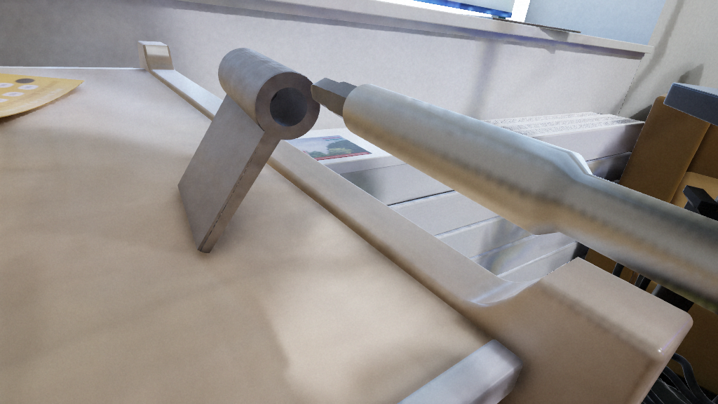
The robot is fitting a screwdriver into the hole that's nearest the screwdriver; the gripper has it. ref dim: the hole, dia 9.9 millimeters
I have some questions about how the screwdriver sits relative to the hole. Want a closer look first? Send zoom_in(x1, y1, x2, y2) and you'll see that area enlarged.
zoom_in(240, 0, 430, 190)
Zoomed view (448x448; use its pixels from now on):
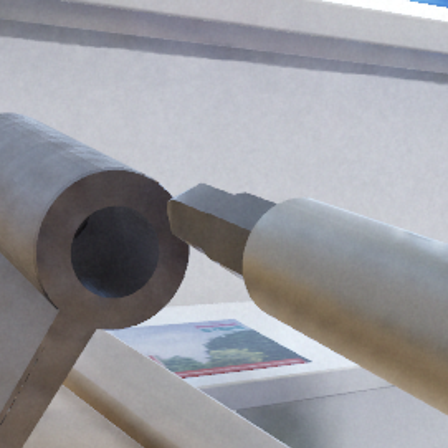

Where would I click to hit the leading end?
(176, 206)

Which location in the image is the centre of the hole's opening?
(116, 253)

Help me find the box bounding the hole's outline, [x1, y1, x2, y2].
[70, 205, 159, 298]

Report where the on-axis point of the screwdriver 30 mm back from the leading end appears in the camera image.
(359, 288)

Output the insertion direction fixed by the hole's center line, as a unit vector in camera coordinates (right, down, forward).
[-0.48, -0.43, 0.77]

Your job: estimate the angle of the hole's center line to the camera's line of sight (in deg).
24°

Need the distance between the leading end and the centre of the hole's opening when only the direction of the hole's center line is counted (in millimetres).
14.4 mm

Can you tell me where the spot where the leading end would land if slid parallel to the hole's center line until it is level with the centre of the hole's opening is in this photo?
(121, 177)

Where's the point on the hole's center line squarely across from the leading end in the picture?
(167, 290)

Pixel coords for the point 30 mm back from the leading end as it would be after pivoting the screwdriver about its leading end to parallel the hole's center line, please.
(352, 300)

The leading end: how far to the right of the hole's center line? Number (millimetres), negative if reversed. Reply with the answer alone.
1.3

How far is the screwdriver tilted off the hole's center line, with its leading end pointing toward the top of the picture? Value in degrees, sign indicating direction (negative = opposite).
-1

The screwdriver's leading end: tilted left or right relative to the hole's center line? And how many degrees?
Left, 1°

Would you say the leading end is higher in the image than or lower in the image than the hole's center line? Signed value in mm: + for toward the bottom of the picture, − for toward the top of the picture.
-7.7
